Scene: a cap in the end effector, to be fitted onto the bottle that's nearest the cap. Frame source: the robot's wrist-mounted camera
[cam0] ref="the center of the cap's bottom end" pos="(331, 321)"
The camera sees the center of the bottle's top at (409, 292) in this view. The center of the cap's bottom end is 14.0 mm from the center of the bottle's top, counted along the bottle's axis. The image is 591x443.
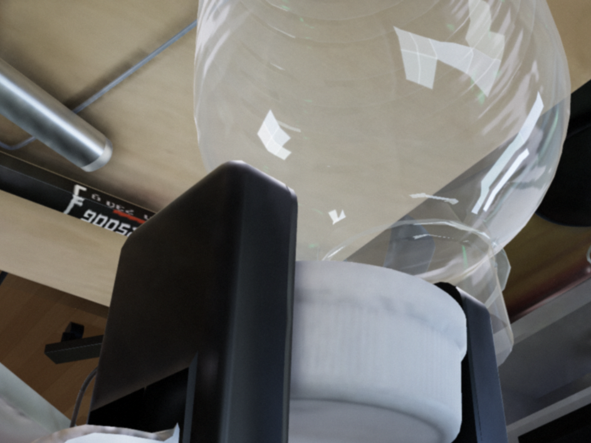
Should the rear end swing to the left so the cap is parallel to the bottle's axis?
No
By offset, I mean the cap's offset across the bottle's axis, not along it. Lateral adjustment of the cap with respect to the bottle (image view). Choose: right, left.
Right
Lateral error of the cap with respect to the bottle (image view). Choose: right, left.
Left
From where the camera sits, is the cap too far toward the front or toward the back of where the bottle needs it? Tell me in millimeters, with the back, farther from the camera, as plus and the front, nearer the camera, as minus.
-17.7 mm
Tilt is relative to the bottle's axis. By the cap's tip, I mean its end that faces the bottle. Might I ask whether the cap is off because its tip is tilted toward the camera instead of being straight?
Yes
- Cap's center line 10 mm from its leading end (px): (326, 413)
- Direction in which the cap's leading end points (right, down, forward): [0.07, -0.87, 0.50]
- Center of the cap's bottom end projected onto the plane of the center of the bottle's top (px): (322, 221)
